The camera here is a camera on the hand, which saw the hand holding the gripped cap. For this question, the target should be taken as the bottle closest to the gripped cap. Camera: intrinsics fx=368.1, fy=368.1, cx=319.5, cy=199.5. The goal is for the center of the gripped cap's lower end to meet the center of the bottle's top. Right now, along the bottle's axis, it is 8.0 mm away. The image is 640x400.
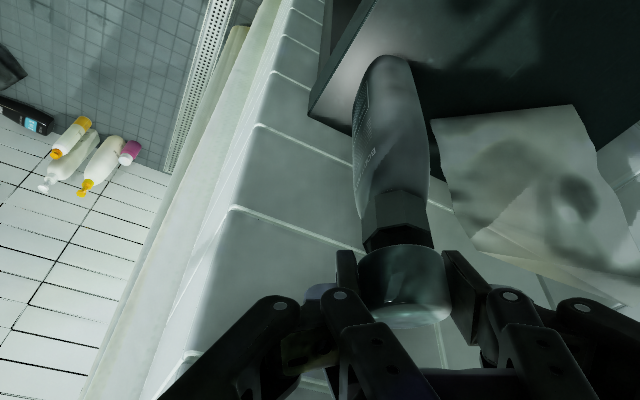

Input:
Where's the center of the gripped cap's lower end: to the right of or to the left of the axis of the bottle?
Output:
left
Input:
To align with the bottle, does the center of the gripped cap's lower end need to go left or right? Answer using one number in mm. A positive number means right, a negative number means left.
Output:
+1
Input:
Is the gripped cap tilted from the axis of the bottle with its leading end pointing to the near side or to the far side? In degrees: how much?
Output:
12.1° to the near side
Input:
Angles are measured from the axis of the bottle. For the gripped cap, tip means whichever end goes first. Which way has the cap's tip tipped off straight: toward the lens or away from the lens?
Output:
Toward the lens, by 12.1°.
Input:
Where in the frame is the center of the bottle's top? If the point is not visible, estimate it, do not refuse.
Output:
[398, 246]
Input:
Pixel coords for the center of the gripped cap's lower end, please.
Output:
[398, 261]
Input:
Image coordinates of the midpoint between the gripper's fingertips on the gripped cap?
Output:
[395, 268]
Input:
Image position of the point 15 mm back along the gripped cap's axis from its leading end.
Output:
[403, 296]
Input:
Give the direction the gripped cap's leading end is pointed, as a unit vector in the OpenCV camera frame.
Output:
[0.00, -0.83, 0.55]
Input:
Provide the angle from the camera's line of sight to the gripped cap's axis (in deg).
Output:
66.7
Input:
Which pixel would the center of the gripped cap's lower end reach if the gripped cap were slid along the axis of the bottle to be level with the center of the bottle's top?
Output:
[396, 246]
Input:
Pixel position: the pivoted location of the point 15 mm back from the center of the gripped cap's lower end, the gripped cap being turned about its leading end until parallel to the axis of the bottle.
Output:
[402, 293]
